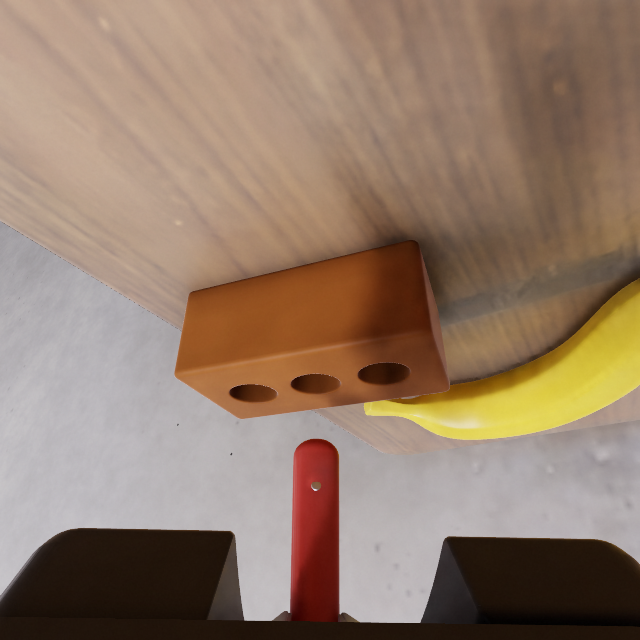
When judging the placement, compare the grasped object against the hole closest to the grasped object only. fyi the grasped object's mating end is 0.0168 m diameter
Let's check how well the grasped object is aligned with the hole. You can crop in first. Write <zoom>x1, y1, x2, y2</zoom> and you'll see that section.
<zoom>210, 290, 530, 610</zoom>
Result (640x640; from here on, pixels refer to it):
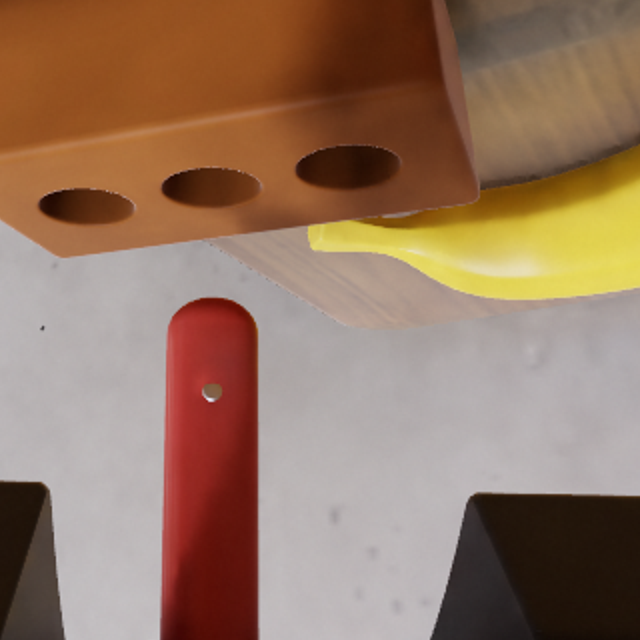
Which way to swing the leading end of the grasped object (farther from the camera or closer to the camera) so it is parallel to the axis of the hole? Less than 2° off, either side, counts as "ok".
closer
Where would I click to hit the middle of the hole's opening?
(211, 189)
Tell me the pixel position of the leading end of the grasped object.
(212, 303)
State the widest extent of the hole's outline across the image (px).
100 px
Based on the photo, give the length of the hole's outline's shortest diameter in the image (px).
40 px
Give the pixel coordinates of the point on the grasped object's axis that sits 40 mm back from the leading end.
(210, 541)
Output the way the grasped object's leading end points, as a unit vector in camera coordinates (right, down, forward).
[0.01, -0.79, 0.61]
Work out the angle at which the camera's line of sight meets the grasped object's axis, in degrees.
67°
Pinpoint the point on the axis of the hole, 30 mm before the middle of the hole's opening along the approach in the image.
(213, 340)
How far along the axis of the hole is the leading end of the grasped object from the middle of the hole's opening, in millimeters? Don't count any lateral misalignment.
23.1 mm
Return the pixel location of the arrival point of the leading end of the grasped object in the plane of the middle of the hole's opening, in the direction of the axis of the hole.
(211, 189)
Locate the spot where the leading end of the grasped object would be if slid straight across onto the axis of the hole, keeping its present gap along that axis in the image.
(212, 303)
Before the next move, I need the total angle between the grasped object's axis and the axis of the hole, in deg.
6°
